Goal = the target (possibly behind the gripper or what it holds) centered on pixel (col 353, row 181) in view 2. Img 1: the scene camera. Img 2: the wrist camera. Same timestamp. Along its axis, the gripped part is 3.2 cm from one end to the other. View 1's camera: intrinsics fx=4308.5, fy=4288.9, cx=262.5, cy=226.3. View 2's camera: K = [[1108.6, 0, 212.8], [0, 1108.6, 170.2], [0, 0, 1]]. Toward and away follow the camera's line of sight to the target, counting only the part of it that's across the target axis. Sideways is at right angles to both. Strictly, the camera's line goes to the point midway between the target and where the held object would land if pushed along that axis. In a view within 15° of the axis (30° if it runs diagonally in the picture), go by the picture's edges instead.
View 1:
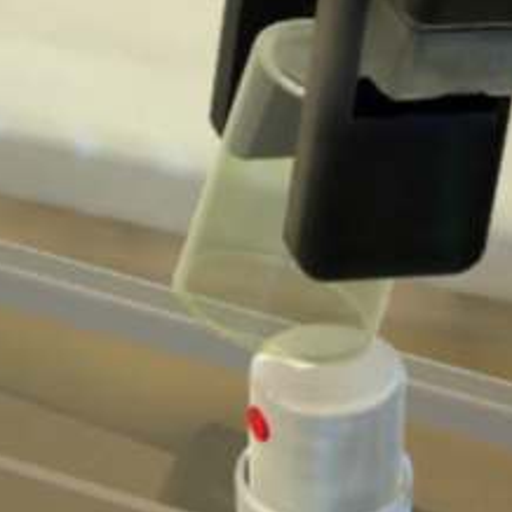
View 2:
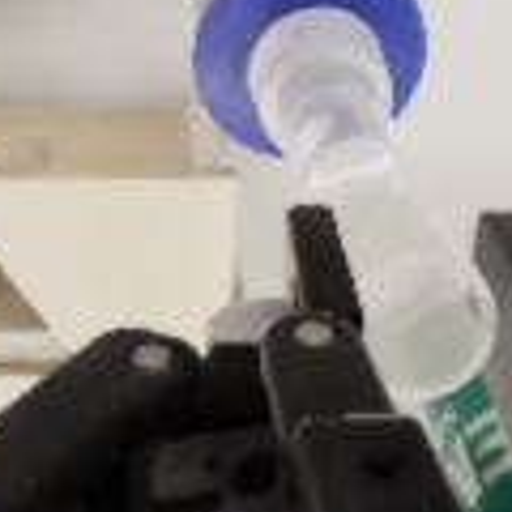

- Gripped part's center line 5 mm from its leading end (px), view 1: x=286, y=272

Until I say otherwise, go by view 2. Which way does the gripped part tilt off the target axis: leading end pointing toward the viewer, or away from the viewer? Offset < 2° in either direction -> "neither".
Away

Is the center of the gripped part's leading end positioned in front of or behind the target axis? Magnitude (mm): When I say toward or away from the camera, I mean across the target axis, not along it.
8 mm behind

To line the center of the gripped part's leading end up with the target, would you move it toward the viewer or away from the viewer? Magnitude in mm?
8 mm toward
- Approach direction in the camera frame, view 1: [0.00, 0.80, 0.60]
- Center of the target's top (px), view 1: x=328, y=366
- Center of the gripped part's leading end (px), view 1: x=274, y=309
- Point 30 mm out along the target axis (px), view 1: x=330, y=159
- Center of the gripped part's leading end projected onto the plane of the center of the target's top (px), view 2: x=366, y=218
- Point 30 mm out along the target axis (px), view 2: x=391, y=285
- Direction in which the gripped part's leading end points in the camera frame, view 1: [-0.28, 0.86, 0.44]
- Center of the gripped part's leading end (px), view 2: x=380, y=259
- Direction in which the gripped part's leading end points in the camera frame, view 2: [-0.02, -0.22, 0.97]
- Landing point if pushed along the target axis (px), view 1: x=273, y=394

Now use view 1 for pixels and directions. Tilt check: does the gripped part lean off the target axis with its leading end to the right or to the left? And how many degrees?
16° left

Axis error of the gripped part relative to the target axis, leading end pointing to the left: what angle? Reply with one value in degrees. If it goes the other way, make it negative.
16

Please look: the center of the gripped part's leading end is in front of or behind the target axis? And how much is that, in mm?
5 mm in front

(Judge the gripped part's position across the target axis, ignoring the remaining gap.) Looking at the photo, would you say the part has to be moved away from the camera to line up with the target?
Yes
